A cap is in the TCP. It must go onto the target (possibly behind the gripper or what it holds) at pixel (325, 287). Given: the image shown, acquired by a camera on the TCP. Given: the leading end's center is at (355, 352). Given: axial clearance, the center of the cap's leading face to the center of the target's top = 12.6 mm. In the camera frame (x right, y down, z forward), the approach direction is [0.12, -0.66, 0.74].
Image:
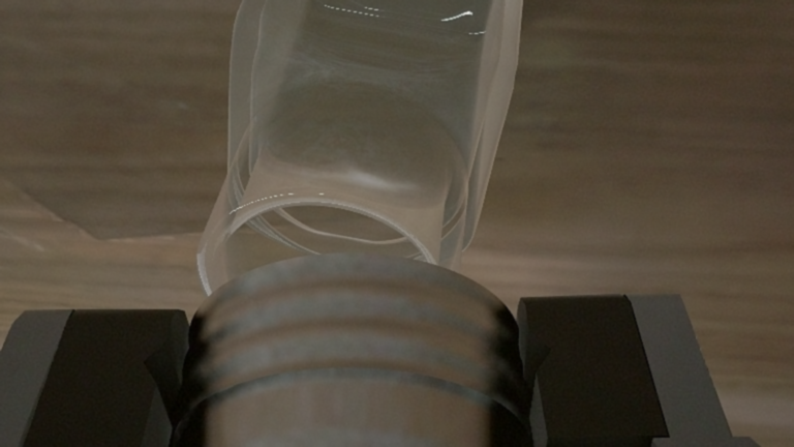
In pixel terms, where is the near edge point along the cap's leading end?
(385, 254)
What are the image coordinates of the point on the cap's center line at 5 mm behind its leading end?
(354, 398)
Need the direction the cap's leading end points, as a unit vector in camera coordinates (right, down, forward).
[-0.01, -0.77, 0.63]
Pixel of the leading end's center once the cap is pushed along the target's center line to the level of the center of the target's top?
(372, 264)
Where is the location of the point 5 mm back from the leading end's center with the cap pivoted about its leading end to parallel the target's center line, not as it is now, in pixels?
(347, 393)
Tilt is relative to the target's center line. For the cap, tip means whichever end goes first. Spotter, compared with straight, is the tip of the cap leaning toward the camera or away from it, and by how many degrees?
Toward the camera, 7°
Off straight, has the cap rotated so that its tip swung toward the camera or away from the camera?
Toward the camera
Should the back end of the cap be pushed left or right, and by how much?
Left, 8°
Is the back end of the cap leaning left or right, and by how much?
Right, 8°
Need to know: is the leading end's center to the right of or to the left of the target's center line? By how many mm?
Right, 4.6 mm
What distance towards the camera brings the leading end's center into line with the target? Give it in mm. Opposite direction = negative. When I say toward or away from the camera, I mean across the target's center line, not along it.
-5.3
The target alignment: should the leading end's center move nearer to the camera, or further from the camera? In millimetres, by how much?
Further, 5.3 mm
